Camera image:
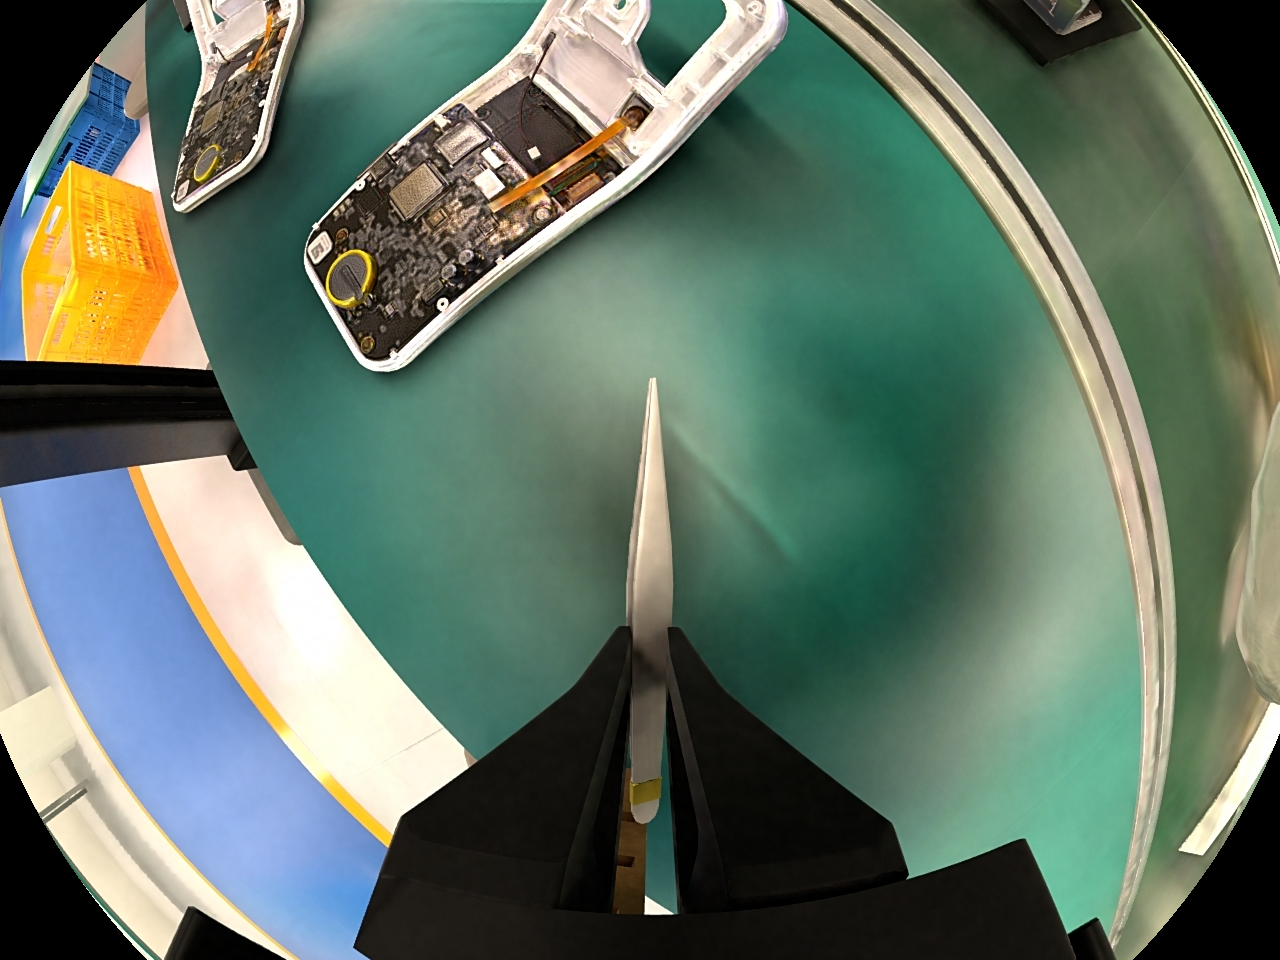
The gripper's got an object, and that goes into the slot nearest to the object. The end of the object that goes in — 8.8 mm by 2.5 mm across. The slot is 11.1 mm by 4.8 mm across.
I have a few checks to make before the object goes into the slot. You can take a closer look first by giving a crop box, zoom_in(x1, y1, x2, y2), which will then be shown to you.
zoom_in(560, 740, 730, 910)
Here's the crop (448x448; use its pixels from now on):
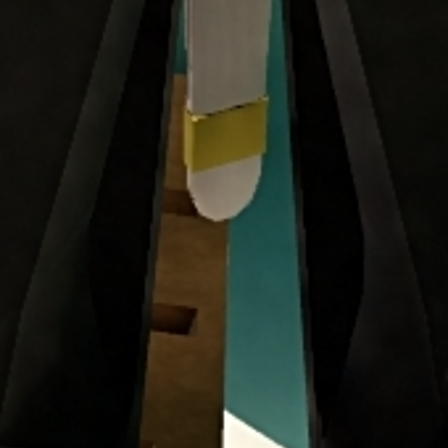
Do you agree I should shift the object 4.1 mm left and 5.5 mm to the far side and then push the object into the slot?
No. That move goes the wrong way. Swing the object's tail end 11.2° right and 3.5° to the far side, pivoting on its leading end. Turn it 24.8° clockwise, as seen from its tail end. Shift the object 4.1 mm left and 5.5 mm to the near side. Then slide it straight in.
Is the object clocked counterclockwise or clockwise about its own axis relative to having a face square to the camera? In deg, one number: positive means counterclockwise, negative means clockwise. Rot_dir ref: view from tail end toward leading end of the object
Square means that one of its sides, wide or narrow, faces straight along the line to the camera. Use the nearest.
24.0
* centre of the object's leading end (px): (223, 212)
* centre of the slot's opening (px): (150, 315)
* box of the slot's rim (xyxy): [102, 294, 197, 337]
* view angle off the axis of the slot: 37.8°
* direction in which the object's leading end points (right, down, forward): [0.00, 0.99, 0.14]
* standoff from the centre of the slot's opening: 16.8 mm
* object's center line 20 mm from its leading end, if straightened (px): (263, 96)
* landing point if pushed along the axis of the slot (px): (194, 294)
